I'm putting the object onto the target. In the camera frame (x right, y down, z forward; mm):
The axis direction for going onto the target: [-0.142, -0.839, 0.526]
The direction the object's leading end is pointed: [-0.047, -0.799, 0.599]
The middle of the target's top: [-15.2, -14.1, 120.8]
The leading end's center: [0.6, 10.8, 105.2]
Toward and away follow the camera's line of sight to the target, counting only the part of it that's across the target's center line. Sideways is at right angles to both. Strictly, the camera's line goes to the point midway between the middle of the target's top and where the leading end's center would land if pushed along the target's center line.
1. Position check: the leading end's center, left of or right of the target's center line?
Right

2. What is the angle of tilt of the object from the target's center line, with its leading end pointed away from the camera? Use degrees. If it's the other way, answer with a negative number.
5

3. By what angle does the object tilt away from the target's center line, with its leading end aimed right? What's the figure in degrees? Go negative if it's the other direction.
5
